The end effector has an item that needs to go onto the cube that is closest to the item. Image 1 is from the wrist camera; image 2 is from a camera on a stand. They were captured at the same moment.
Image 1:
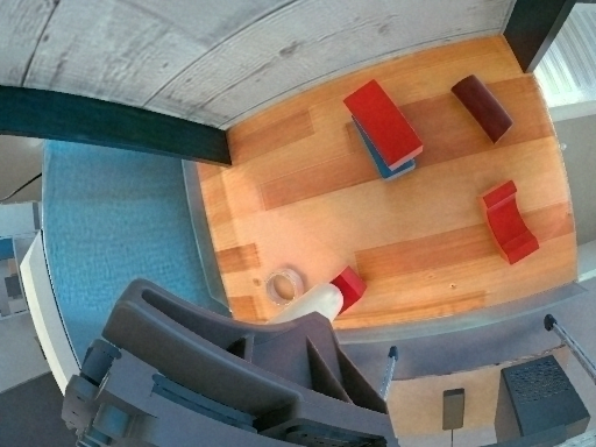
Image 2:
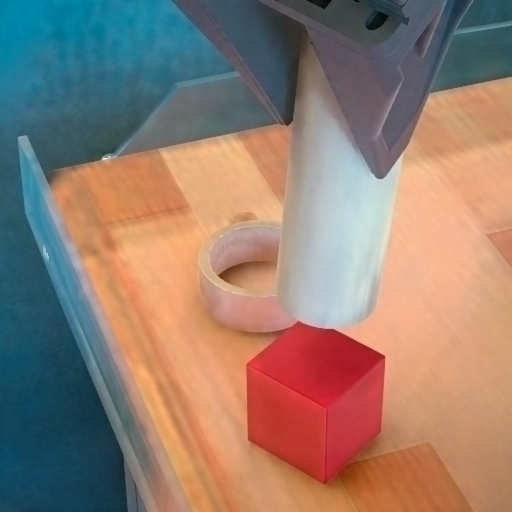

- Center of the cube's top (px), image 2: (316, 359)
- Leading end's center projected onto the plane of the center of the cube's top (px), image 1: (333, 291)
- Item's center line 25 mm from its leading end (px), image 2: (335, 225)
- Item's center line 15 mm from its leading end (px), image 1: (320, 305)
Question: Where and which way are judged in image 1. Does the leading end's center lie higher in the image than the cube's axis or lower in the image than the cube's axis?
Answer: Higher
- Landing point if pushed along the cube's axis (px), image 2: (324, 345)
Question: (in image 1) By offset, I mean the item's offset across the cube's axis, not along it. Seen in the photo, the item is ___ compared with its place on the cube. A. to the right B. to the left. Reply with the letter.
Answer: B
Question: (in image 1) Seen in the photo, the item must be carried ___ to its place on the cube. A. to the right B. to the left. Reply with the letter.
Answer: A
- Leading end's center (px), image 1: (326, 299)
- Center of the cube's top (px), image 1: (339, 295)
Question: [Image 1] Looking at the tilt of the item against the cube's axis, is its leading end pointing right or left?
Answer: Left
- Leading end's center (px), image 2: (326, 294)
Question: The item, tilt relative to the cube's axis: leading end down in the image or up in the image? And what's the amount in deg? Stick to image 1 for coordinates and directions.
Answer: 4 degrees down
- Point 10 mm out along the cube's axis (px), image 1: (335, 299)
